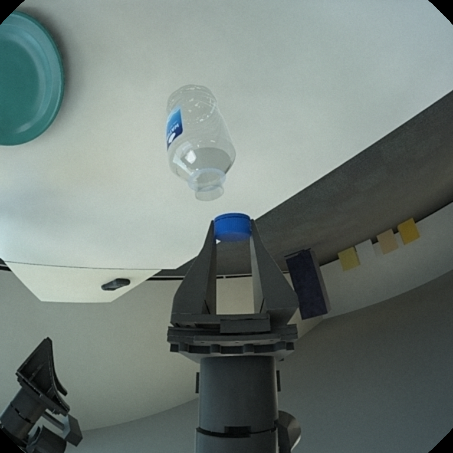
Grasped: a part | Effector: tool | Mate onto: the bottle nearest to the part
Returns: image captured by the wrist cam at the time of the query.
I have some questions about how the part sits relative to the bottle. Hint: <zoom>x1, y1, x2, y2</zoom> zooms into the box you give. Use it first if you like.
<zoom>170, 150, 270, 250</zoom>
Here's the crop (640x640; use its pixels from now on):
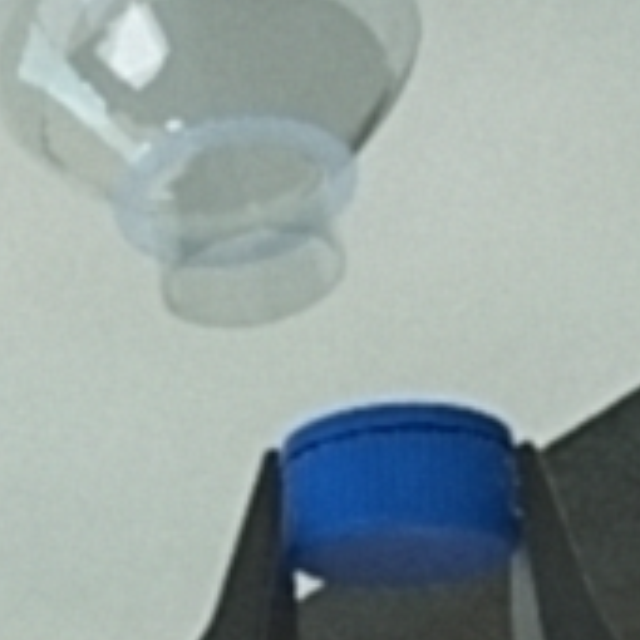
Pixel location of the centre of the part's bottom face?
(397, 446)
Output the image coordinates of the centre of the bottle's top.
(253, 278)
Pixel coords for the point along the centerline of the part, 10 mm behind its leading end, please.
(401, 520)
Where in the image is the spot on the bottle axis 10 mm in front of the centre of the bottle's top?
(268, 346)
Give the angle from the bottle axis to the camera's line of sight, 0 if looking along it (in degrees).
58
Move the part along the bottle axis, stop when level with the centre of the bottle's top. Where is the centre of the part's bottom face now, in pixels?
(363, 315)
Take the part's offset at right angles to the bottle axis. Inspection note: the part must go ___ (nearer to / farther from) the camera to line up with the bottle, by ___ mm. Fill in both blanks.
Nearer to, 15.4 mm
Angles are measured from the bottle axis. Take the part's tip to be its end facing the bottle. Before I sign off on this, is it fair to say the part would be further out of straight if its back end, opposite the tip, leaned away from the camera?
Yes
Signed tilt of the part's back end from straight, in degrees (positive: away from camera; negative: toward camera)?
+3°
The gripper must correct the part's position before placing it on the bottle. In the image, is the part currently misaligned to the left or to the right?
To the right
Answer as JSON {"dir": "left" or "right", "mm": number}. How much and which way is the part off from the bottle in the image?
{"dir": "right", "mm": 12.8}
